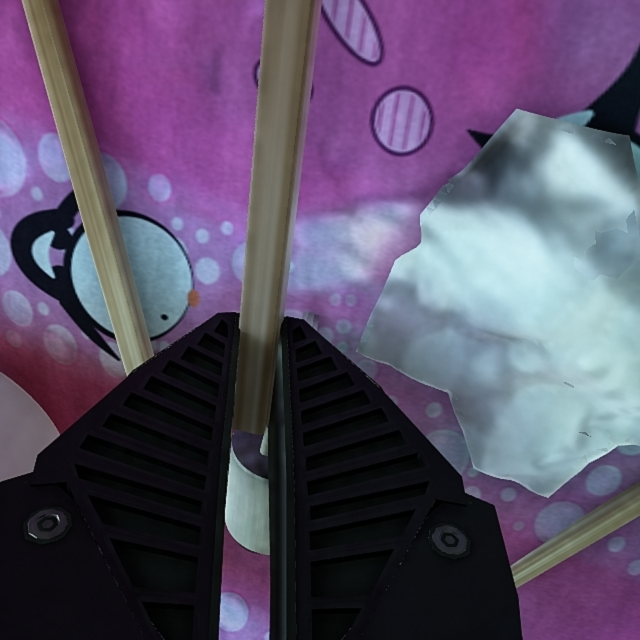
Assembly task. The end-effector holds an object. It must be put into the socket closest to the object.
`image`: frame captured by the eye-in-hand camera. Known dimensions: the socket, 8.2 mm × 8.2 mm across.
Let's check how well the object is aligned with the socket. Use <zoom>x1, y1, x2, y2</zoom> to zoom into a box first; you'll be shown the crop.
<zoom>140, 300, 320, 480</zoom>
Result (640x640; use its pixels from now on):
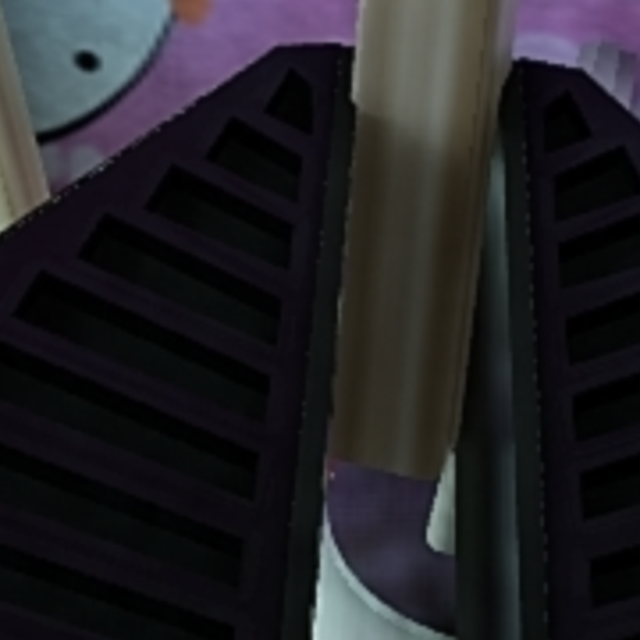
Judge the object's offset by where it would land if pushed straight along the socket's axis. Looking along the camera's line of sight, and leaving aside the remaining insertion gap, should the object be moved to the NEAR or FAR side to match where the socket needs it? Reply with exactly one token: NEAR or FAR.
NEAR
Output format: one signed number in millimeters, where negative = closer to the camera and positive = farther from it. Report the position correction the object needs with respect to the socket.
-0.9
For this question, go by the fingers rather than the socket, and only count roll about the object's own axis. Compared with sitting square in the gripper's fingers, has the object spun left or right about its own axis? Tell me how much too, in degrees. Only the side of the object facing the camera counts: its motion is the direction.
left, 14°
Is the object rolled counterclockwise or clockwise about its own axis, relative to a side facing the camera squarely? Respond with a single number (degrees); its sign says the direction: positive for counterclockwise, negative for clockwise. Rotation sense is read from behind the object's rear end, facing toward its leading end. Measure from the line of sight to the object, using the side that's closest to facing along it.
-12
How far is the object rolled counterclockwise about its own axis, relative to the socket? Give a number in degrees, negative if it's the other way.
-5
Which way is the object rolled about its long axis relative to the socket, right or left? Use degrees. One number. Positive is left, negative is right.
5
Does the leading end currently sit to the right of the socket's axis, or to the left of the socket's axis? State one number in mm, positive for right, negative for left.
-6.7
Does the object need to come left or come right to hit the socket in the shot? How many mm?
Right, 6.7 mm
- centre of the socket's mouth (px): [506, 509]
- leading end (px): [394, 454]
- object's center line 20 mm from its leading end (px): [422, 175]
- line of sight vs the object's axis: 46°
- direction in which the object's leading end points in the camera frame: [-0.13, 0.81, 0.57]
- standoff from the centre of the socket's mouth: 2.3 mm
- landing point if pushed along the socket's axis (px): [391, 484]
